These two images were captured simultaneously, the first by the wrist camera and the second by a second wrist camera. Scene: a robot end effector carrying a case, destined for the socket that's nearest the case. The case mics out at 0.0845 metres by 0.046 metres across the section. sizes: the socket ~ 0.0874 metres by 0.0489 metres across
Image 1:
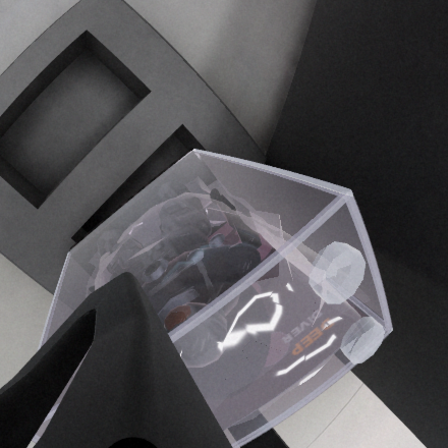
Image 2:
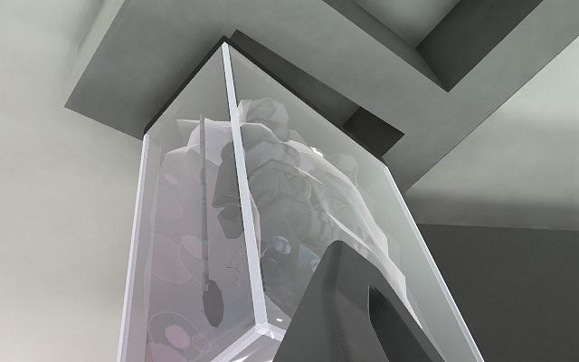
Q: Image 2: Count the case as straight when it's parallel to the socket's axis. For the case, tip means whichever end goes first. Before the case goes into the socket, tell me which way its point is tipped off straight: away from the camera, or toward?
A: Away

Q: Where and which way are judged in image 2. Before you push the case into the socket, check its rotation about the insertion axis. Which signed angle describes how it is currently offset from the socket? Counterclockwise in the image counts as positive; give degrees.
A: -6°

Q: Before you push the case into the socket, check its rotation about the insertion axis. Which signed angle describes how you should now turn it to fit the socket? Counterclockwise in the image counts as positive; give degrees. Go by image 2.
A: +6°

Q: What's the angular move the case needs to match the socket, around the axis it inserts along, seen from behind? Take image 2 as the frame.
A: 6 degrees counterclockwise

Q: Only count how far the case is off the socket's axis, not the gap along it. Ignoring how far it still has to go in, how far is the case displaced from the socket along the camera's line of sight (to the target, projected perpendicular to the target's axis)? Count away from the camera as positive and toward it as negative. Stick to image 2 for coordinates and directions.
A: -3 mm

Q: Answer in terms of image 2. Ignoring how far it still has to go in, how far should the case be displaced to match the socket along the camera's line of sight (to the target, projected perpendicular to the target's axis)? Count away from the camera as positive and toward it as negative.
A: +3 mm

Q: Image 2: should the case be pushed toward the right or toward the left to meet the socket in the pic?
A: toward the right
